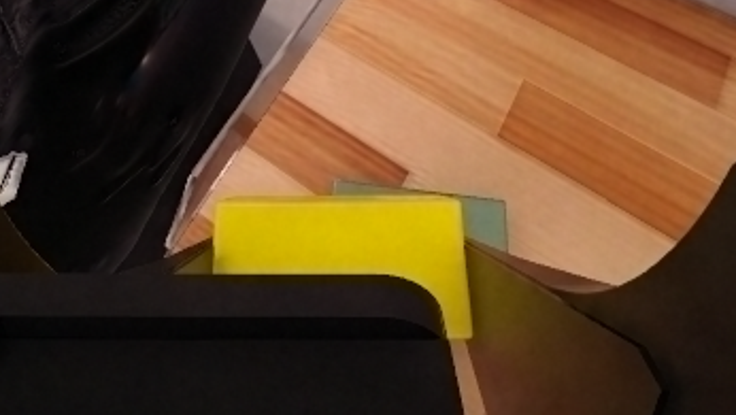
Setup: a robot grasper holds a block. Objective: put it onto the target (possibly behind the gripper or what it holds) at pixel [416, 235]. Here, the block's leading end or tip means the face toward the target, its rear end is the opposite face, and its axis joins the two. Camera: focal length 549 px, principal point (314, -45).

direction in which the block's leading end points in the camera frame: [0.02, 0.37, 0.93]
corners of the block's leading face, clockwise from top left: (233, 195), (439, 194), (449, 310), (227, 310)
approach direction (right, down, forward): [0.05, 0.52, 0.85]
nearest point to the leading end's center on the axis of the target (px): (429, 225)

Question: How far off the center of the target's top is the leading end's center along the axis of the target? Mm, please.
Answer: Unclear when looking along the axis: probably 26 to 48 mm. A side view would help.

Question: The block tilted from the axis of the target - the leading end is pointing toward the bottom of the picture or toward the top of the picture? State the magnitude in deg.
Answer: up, 10 degrees

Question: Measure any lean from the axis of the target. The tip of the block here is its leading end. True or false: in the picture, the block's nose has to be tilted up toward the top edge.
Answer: False
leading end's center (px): (337, 251)
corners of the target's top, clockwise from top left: (331, 177), (507, 199), (512, 301), (321, 274)
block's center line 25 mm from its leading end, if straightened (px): (335, 244)

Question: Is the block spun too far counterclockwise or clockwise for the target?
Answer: Counterclockwise

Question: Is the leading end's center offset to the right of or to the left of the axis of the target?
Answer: left
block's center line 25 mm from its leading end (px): (338, 265)

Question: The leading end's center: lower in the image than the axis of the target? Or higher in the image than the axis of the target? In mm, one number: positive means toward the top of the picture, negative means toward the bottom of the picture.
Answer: -6.3

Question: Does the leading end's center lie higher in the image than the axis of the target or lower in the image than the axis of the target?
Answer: lower
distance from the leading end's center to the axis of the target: 27.3 mm
